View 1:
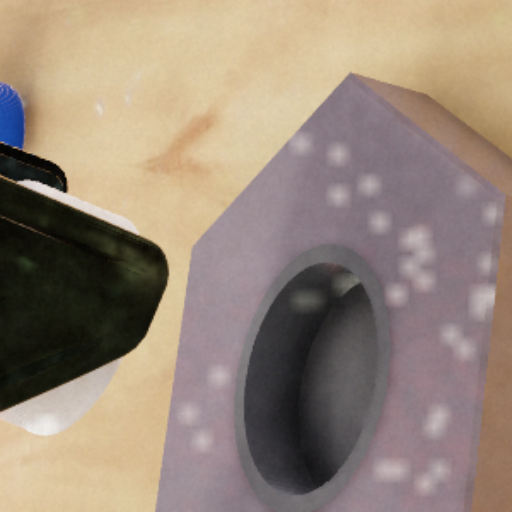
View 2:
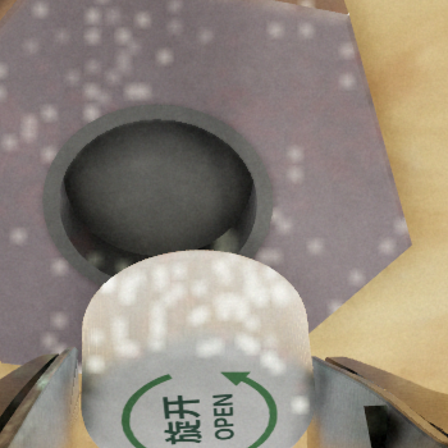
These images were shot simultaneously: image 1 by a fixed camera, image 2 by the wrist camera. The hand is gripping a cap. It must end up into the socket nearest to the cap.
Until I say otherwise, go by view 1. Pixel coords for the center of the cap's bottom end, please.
(78, 324)
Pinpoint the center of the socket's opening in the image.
(307, 377)
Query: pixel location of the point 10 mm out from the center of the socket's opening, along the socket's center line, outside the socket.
(244, 363)
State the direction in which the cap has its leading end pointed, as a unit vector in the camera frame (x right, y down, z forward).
[0.85, 0.37, 0.37]
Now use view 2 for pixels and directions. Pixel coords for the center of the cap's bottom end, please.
(195, 330)
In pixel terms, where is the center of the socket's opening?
(158, 207)
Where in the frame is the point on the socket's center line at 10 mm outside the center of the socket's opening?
(158, 242)
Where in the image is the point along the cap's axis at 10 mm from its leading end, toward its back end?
(198, 387)
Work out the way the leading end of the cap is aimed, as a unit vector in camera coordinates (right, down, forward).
[-0.07, -0.70, 0.71]
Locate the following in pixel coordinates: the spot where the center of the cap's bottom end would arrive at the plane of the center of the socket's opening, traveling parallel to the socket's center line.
(191, 203)
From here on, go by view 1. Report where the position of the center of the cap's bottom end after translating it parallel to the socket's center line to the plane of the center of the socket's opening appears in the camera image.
(287, 370)
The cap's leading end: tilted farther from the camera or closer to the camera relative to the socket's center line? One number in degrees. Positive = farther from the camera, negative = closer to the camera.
1
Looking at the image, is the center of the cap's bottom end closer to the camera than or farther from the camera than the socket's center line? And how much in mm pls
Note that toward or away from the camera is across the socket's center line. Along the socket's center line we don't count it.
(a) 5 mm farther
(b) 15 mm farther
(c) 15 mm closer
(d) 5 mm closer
a
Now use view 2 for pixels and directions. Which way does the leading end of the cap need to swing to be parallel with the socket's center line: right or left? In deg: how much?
1° right
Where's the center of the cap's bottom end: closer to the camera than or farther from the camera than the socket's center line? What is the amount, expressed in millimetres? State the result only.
1 mm closer
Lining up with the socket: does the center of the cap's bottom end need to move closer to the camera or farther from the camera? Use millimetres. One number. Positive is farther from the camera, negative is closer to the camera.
1
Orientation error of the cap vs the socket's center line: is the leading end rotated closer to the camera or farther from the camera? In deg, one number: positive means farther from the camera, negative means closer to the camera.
-9
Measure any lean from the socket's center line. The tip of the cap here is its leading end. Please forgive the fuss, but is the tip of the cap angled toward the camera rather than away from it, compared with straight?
Yes
